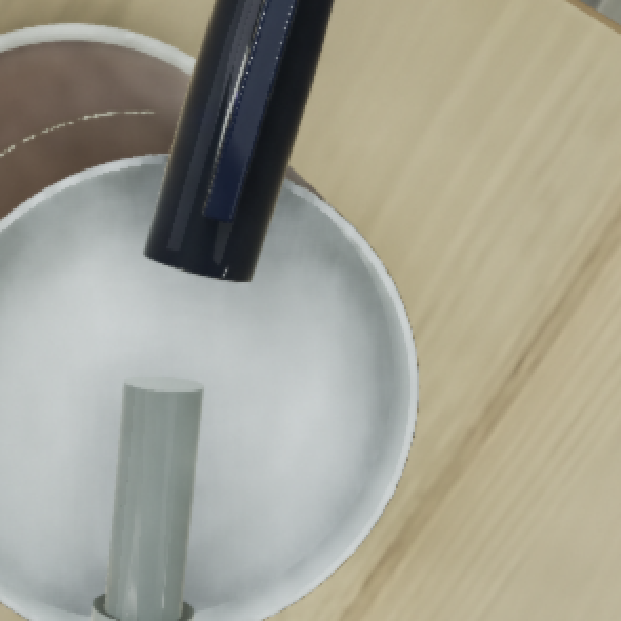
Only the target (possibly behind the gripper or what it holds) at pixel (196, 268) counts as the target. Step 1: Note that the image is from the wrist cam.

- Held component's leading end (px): (163, 383)
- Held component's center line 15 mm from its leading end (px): (151, 512)
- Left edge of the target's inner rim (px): (150, 256)
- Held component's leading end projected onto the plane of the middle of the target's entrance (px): (196, 271)
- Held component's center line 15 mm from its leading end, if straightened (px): (127, 507)
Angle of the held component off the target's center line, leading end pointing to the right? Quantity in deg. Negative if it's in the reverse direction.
-11
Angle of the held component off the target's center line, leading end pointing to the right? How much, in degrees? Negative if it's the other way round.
-11
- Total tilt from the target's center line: 11°
